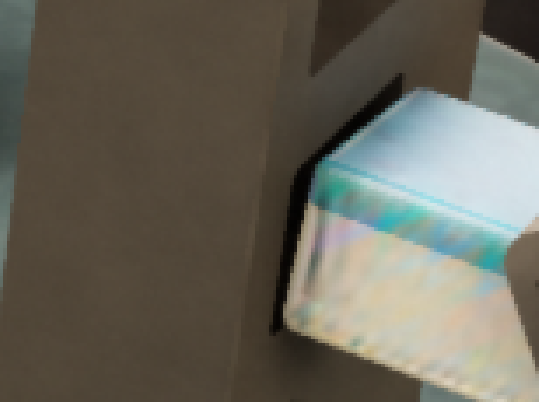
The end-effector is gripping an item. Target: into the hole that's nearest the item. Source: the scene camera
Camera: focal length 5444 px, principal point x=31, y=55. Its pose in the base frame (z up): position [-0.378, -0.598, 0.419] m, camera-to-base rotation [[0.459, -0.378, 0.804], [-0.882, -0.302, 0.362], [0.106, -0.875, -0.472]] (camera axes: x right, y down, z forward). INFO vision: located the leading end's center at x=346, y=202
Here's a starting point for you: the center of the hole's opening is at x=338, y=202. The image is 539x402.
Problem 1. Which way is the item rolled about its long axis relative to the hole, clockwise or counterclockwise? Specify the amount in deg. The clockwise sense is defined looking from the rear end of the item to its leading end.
Clockwise, 5°
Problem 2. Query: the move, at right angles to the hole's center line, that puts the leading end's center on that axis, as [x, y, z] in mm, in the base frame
[-0.2, 0.0, -0.2]
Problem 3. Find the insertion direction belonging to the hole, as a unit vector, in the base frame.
[0.00, 1.00, 0.00]
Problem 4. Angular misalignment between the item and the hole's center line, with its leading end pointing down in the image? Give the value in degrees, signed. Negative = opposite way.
-1
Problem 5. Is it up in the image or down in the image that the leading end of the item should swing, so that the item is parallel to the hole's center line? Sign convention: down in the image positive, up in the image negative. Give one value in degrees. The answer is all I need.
+1
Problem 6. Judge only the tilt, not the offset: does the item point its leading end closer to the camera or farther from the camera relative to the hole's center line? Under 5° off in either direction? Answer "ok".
ok
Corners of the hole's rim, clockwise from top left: x=293, y=172, x=406, y=67, x=380, y=231, x=268, y=341
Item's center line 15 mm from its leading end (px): x=460, y=245
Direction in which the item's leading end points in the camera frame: [-0.88, -0.32, 0.35]
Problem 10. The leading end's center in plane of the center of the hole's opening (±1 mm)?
Yes
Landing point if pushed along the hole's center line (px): x=339, y=200
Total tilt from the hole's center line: 2°
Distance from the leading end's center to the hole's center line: 0 mm
